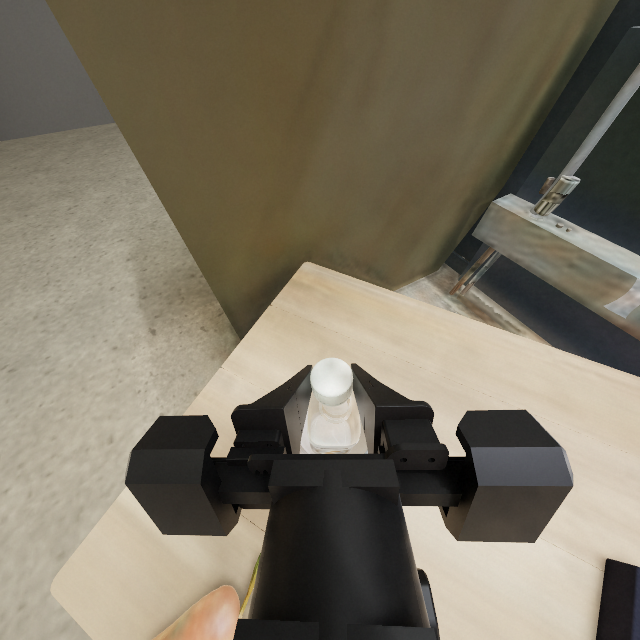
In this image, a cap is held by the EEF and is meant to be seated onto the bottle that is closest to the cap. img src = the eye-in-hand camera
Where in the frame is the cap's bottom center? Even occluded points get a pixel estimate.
[332, 386]
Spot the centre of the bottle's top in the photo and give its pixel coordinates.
[336, 399]
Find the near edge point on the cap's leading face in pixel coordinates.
[329, 406]
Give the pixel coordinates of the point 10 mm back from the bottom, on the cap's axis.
[331, 381]
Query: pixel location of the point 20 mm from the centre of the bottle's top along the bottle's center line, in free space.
[337, 392]
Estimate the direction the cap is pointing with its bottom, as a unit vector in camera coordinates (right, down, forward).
[0.08, 0.64, 0.76]
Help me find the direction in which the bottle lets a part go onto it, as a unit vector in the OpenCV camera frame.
[0.00, 0.57, 0.83]
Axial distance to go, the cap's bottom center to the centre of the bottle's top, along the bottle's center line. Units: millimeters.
Hard to tell at this size: probably 8 to 30 mm. A closer look would help.
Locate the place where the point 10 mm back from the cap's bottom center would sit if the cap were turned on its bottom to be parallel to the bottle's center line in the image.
[332, 382]
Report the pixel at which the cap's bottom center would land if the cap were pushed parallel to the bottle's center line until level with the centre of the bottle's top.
[331, 391]
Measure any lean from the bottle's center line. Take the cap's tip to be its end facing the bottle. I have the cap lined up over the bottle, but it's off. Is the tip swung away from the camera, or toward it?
Toward the camera.
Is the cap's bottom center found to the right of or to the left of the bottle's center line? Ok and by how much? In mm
5 mm left
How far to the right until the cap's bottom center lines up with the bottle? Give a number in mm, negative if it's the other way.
5
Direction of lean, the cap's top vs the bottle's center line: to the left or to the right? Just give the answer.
left
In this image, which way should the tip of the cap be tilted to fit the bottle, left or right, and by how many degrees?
Left, 6 degrees
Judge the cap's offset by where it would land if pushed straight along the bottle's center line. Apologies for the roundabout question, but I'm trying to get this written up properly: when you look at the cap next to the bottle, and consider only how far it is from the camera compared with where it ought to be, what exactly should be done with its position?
Move it closer to the camera
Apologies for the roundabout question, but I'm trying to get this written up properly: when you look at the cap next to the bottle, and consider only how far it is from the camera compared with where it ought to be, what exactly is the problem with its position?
It's too far from the camera
